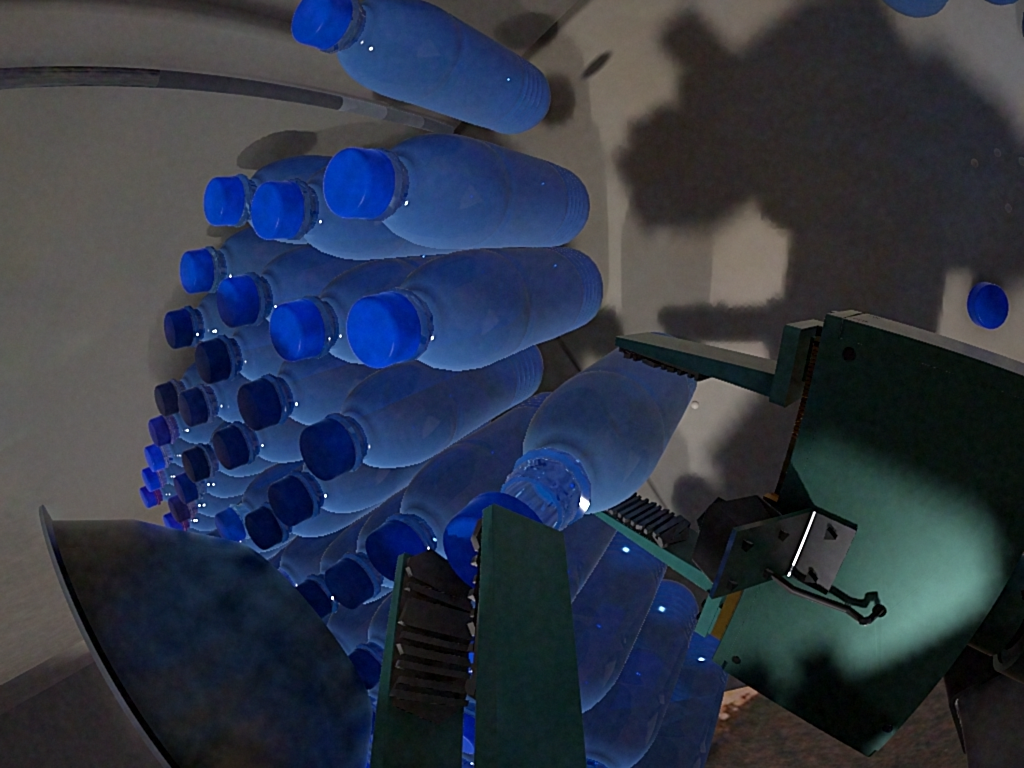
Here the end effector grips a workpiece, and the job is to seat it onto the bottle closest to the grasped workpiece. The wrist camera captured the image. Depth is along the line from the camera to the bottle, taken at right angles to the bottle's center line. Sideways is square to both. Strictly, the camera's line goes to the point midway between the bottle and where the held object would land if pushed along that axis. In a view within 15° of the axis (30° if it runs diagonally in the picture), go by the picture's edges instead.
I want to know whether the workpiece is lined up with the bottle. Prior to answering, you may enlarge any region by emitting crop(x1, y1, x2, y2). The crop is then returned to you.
crop(390, 410, 600, 620)
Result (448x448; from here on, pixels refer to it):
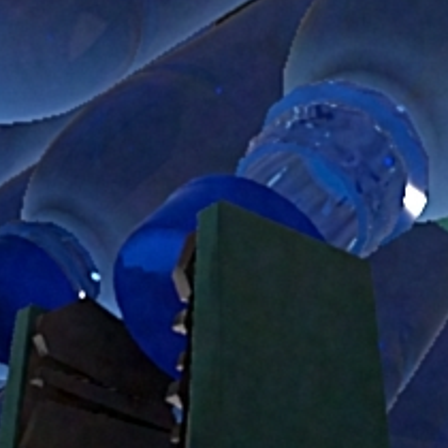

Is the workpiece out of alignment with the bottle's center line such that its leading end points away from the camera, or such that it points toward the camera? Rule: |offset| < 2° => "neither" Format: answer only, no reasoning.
neither

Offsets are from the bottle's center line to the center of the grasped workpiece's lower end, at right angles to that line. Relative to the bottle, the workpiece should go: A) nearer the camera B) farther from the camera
B

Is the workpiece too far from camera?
No

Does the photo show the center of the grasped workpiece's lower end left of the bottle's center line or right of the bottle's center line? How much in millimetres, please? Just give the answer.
1 mm right

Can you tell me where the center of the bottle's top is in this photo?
(297, 210)

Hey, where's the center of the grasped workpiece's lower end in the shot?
(247, 266)

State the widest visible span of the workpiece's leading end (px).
206

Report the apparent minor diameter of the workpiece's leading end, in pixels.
144

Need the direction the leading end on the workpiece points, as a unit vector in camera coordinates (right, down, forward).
[0.49, -0.27, 0.83]

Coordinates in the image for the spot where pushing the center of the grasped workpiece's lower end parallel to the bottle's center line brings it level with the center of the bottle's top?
(311, 201)
